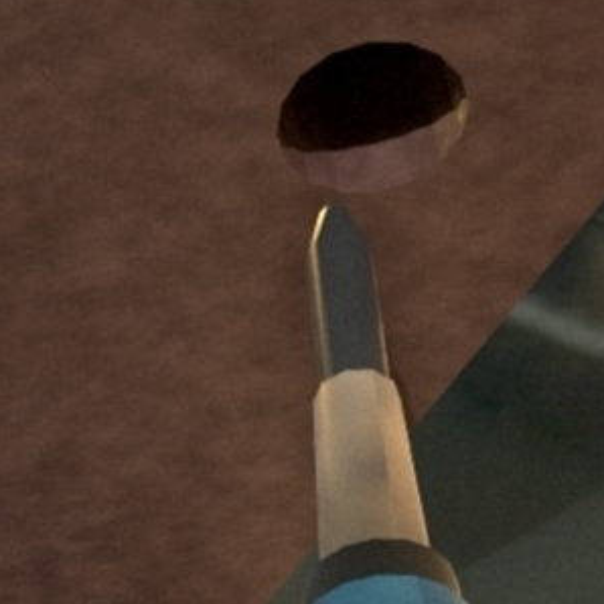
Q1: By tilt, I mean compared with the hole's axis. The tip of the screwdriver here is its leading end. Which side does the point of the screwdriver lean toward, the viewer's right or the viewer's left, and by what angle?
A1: The viewer's right, 3°
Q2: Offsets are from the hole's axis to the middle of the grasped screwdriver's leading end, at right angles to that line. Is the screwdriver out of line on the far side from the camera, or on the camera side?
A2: On the far side from the camera, 1.2 mm.
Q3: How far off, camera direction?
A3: 1.2 mm too far from the camera.
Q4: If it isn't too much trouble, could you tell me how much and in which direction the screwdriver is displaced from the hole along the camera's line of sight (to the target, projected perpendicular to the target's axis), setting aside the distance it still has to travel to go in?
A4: 1.2 mm away from the camera
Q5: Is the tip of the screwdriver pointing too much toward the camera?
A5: No
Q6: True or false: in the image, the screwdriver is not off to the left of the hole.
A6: False
